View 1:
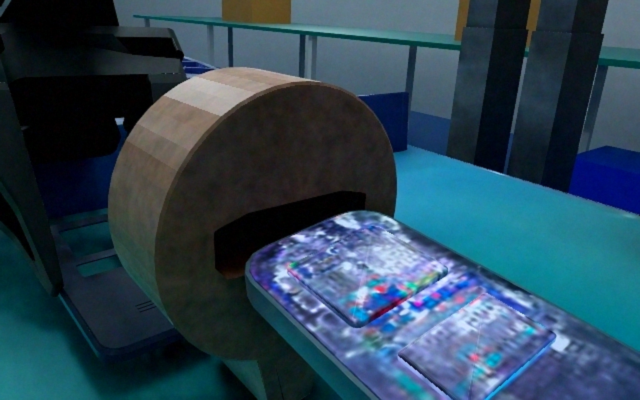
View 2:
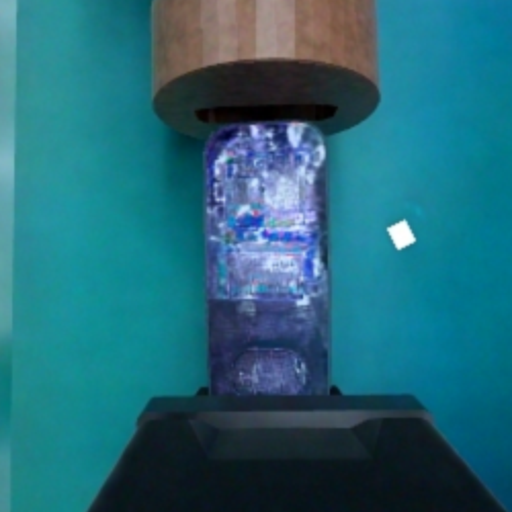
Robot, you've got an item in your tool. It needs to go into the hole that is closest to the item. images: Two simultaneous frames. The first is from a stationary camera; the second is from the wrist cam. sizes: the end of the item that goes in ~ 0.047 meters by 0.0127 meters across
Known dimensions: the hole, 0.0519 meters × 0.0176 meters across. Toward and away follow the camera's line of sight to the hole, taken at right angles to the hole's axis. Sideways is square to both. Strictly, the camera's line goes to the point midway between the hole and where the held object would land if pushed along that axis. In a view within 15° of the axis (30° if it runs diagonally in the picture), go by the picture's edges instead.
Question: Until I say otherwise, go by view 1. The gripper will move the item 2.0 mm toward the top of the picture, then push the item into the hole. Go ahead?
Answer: No. Swing the item's rear end 4° toward the top of the picture and 2° nearer to the camera, pivoting on its leading end. Roll it 8° clockwise, as seen from its rear end. Then make that move, and slide it straight in.
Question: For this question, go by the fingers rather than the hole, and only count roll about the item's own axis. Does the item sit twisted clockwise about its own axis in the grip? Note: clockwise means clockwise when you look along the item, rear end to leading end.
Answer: No
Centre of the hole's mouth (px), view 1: (297,230)
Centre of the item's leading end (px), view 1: (303,241)
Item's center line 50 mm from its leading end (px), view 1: (445,343)
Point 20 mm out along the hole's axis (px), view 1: (345,257)
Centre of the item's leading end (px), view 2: (265,123)
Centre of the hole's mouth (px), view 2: (265,114)
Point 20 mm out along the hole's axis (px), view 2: (267,167)
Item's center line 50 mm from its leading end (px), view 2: (267,255)
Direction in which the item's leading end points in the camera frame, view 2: [-0.02, -1.00, -0.03]
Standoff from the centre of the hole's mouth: 2.8 mm
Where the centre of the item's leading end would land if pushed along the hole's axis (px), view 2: (265,116)
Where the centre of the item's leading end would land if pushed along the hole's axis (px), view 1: (296,238)
